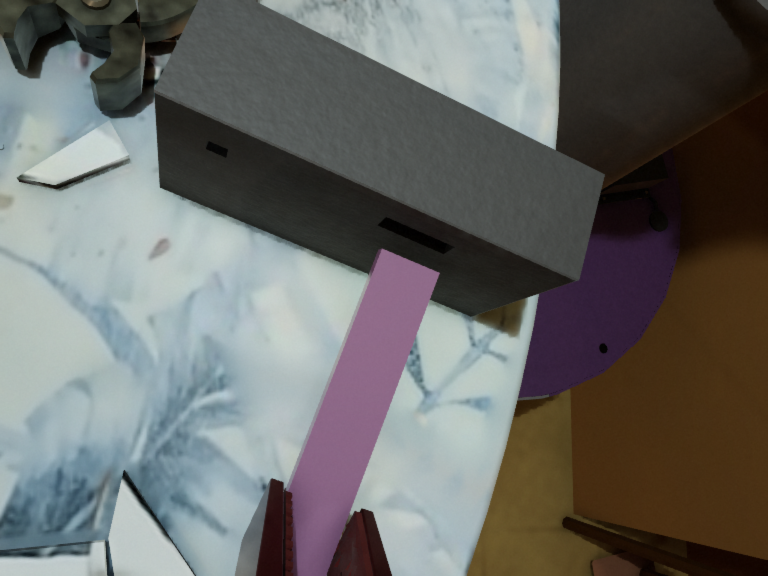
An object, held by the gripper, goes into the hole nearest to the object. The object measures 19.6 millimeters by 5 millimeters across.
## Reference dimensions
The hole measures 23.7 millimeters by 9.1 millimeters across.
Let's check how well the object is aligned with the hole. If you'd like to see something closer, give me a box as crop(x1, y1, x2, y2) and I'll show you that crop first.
crop(220, 140, 540, 460)
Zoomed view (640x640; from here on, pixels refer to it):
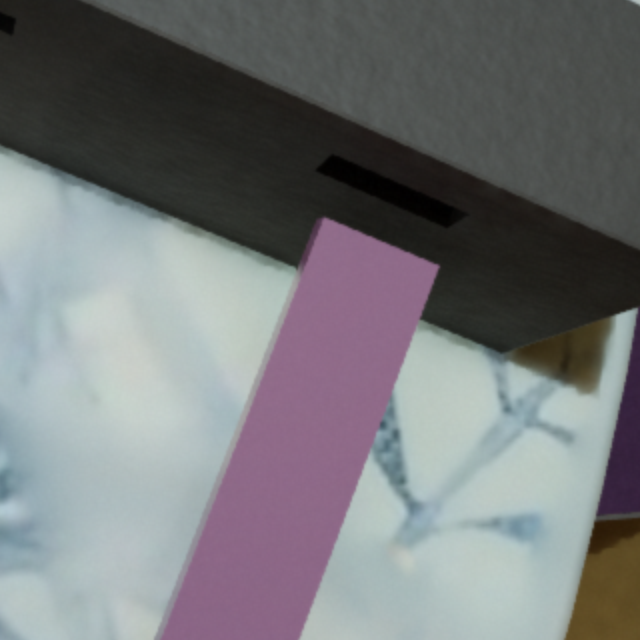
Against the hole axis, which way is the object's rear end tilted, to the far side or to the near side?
far side
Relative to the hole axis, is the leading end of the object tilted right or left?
right
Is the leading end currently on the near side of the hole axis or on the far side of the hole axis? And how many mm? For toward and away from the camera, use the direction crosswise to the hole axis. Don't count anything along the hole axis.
near side, 0.3 mm
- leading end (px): [378, 242]
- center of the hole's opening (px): [391, 192]
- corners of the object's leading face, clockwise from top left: [316, 219], [324, 216], [439, 265], [429, 267]
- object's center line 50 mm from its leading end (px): [260, 550]
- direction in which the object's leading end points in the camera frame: [0.36, -0.93, 0.10]
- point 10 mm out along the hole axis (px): [372, 249]
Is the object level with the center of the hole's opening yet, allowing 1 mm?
no
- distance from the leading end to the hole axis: 0.5 mm
